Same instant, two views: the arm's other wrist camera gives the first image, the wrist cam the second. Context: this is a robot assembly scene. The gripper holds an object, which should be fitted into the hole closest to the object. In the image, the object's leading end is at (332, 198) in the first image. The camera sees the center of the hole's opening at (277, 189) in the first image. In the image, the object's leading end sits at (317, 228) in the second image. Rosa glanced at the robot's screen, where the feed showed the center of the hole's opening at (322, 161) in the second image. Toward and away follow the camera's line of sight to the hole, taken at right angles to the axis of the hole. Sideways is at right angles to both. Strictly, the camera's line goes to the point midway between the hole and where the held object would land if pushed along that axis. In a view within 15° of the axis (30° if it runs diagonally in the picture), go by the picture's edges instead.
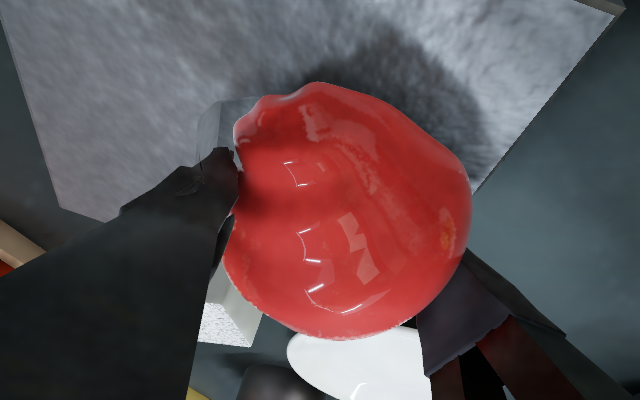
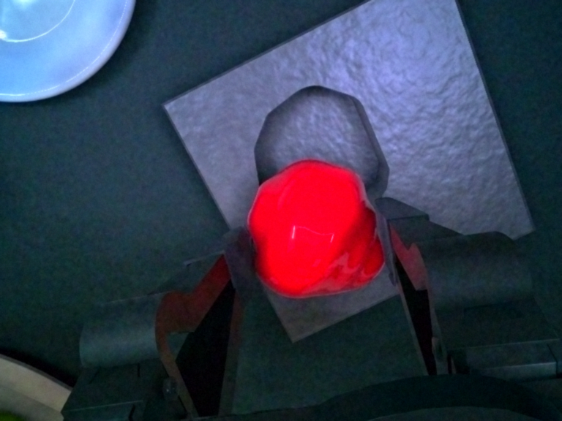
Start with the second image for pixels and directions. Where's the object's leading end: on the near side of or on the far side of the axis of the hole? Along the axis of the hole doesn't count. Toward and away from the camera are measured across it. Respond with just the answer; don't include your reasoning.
Far side
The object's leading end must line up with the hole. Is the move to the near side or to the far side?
Near side
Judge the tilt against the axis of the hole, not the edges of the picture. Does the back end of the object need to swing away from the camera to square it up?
No
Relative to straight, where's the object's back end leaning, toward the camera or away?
It's leaning away from the camera.
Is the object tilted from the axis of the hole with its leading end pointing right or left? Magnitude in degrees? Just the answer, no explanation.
13° right
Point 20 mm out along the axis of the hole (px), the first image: (253, 249)
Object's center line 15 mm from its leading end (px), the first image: (334, 254)
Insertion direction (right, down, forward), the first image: [0.22, -0.72, 0.66]
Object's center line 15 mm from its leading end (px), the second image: (317, 249)
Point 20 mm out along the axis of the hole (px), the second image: (330, 171)
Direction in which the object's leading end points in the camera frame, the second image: [0.07, -0.46, 0.89]
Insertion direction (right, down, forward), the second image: [-0.07, -0.28, 0.96]
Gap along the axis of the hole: 13.9 mm
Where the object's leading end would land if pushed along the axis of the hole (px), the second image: (312, 217)
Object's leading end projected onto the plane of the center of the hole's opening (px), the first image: (344, 155)
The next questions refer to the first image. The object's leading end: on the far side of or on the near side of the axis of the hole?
Near side
